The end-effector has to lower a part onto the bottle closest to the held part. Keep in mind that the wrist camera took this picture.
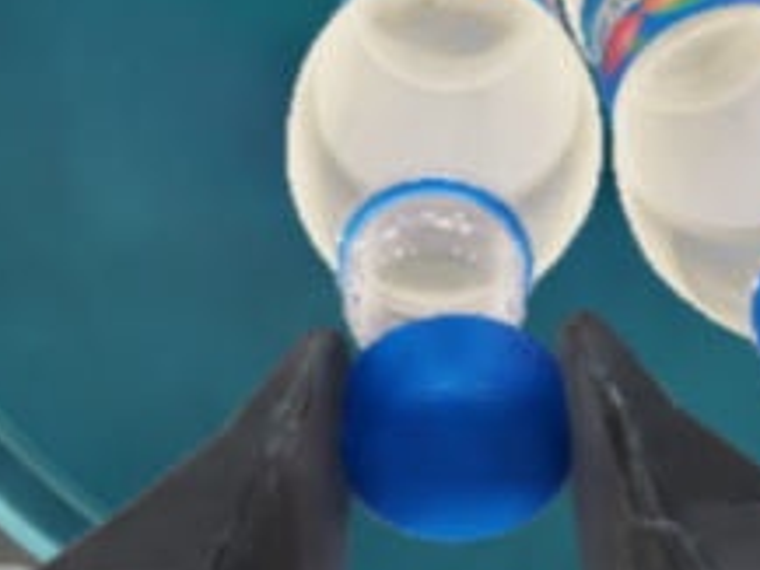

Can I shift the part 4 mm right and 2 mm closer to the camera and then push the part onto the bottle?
Not yet. That move goes the wrong way. Tilt the part's tail end 4° closer to the camera, pivoting on its leading end. Shift the part 4 mm left and 2 mm closer to the camera. Then push it straight on.
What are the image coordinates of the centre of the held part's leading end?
(455, 403)
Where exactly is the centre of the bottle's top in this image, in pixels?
(432, 315)
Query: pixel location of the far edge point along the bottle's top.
(431, 383)
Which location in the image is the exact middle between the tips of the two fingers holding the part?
(449, 306)
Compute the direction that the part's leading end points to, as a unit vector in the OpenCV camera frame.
[-0.04, -0.70, 0.71]
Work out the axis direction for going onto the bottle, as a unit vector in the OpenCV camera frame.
[-0.01, -0.65, 0.76]
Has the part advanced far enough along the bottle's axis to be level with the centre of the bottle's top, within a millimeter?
no
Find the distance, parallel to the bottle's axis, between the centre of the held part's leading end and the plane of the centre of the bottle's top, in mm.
18 mm
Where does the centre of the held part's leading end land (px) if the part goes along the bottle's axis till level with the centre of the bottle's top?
(456, 329)
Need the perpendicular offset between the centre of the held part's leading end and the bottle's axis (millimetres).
4
